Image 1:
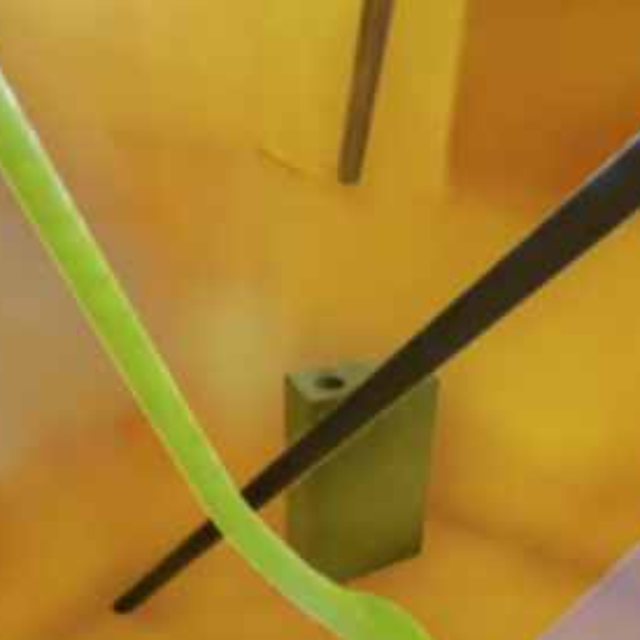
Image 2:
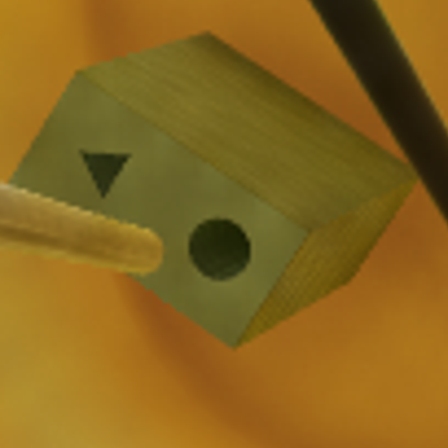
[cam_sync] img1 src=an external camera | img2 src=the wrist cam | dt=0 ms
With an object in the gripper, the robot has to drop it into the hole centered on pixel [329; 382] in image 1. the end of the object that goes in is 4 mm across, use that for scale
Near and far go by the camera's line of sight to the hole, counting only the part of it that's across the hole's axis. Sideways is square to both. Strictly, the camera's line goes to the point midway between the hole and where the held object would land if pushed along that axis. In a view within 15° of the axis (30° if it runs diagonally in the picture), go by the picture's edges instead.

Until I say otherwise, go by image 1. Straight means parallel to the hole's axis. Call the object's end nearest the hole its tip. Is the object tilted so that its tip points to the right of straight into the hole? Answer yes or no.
no

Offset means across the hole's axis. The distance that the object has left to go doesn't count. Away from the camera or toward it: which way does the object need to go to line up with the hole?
away

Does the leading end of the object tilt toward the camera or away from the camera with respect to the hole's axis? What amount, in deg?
Away, 10°

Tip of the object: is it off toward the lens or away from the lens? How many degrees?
Away from the lens, 10°

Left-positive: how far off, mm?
-1.8 mm

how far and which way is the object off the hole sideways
1.8 mm right

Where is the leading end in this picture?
[346, 186]

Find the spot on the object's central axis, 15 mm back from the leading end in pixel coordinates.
[367, 65]

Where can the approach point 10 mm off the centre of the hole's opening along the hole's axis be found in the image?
[330, 328]

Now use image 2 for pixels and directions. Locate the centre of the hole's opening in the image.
[219, 249]

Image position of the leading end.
[146, 253]

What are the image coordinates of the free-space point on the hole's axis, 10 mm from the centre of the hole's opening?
[184, 266]

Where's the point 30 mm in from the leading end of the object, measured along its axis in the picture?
[42, 226]

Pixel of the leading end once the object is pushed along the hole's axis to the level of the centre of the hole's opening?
[265, 197]

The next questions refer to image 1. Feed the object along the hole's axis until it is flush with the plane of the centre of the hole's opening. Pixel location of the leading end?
[339, 398]

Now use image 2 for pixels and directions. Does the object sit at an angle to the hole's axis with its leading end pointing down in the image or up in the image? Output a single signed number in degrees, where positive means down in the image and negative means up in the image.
9

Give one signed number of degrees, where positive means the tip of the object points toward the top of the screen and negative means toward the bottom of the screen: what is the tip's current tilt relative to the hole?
-9
